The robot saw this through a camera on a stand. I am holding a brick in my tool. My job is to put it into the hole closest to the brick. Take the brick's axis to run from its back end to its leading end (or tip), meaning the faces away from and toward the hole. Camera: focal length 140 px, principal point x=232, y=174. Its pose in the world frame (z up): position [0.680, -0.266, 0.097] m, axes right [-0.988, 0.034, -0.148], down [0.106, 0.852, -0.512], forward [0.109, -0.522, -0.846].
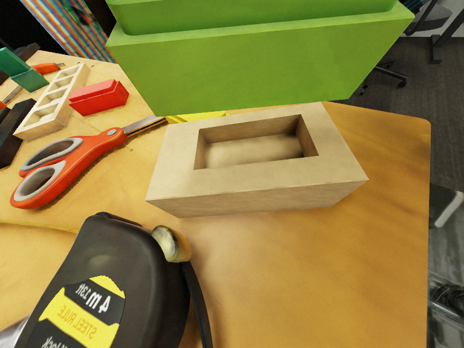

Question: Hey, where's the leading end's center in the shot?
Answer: x=246, y=77

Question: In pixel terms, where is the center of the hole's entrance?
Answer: x=250, y=140

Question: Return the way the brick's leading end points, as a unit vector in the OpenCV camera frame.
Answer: [0.04, 0.38, 0.92]

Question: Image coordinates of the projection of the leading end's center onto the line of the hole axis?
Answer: x=247, y=76

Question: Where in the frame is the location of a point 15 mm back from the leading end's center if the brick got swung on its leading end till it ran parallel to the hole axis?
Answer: x=243, y=18

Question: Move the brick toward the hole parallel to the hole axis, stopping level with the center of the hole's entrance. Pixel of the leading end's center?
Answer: x=250, y=140

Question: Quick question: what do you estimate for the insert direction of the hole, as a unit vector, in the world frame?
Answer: [0.00, 0.00, -1.00]

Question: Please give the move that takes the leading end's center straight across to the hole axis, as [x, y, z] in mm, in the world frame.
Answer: [-0.2, -0.4, 0.0]

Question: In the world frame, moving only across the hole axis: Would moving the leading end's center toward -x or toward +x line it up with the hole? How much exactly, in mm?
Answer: 0 mm

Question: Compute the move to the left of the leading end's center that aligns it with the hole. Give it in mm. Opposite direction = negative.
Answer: 0

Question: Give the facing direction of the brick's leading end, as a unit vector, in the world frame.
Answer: [0.10, -0.15, -0.98]

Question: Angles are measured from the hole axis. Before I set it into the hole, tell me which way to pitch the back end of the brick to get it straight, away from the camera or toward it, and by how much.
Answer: Away from the camera by 8.4°

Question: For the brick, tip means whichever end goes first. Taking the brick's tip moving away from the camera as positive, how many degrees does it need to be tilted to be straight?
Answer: -8.4°

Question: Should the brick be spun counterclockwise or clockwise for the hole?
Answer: Clockwise

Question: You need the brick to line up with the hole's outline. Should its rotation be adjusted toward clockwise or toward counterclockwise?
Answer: It should be adjusted toward clockwise.

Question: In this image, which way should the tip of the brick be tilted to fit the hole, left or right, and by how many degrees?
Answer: Right, 6.5 degrees
